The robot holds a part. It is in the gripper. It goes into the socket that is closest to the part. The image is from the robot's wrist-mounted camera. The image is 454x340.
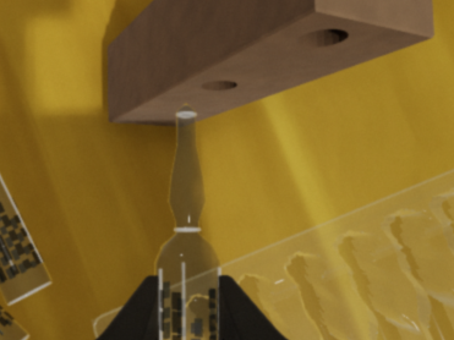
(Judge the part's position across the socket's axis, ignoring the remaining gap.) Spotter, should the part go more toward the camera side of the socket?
Yes
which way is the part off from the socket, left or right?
left
